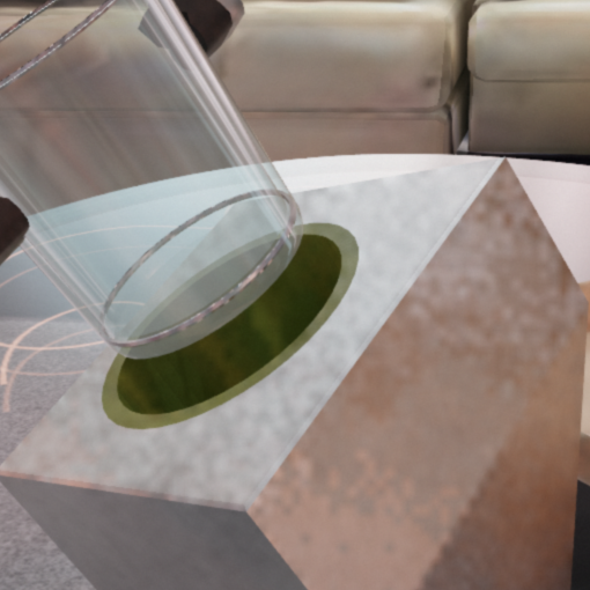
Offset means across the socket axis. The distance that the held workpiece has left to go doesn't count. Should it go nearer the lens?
Yes
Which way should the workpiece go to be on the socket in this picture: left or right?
left
